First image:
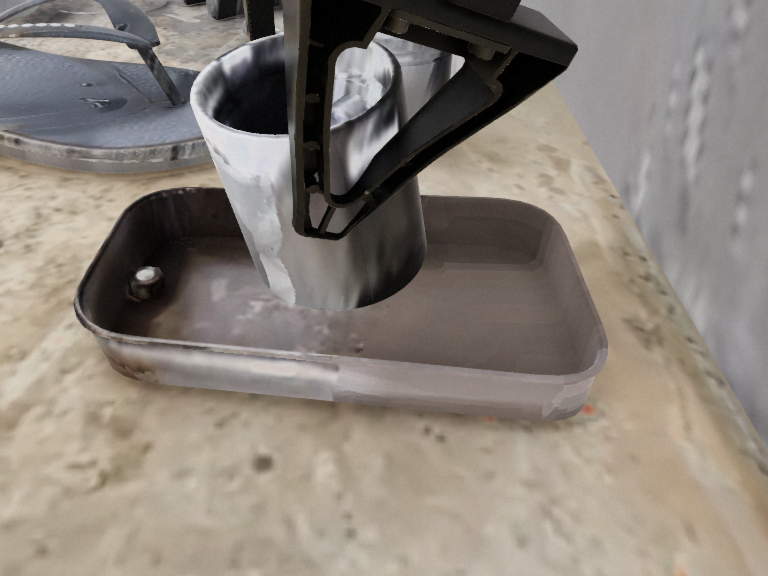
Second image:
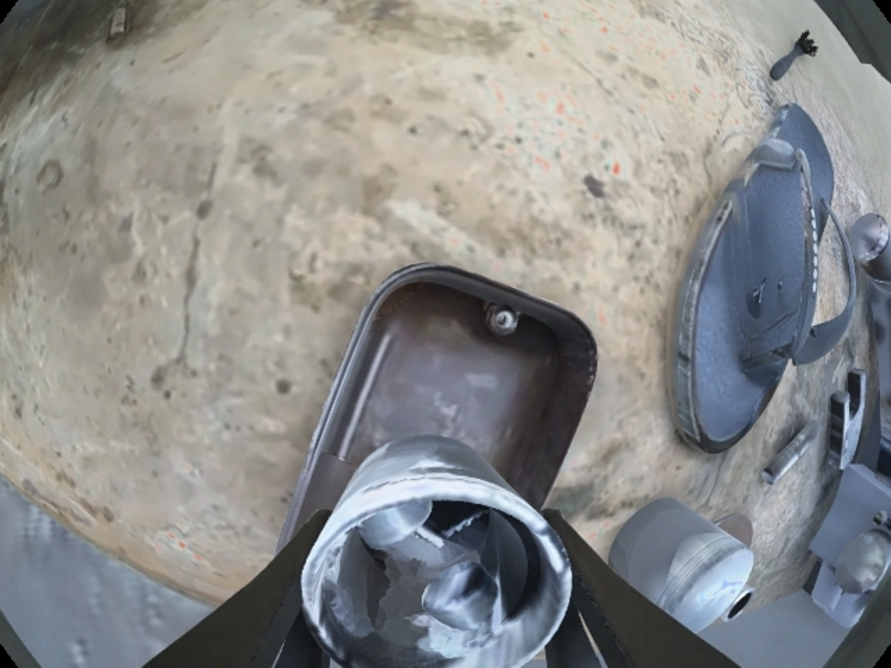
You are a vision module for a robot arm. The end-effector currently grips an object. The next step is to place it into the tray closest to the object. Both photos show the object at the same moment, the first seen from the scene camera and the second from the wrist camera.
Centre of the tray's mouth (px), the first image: (341, 265)
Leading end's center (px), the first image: (340, 249)
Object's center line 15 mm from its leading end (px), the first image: (333, 216)
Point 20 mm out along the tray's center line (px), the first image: (341, 216)
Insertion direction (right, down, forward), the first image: [-0.04, 0.77, 0.63]
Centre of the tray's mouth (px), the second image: (420, 501)
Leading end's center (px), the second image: (422, 510)
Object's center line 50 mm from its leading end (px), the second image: (413, 589)
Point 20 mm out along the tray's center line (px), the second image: (425, 532)
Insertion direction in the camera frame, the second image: [-0.13, -0.10, 0.99]
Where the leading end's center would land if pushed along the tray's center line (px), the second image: (420, 501)
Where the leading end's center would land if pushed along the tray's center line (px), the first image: (340, 265)

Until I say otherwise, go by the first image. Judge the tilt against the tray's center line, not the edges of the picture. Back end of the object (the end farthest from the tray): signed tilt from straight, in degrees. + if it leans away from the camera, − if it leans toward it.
-9.0°

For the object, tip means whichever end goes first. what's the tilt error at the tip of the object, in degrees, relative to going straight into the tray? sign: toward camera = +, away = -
-9.0°

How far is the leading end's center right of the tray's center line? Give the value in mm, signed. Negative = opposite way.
0

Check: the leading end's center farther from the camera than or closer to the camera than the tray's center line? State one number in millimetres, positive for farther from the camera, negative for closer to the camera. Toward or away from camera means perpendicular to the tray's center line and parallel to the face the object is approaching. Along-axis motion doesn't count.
0

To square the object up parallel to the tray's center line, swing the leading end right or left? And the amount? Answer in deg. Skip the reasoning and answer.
Left, 8.3°

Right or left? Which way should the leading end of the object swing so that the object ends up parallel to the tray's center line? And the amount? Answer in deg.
Left, 8.3°

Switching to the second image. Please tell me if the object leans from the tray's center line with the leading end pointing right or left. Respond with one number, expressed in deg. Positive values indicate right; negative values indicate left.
5.4
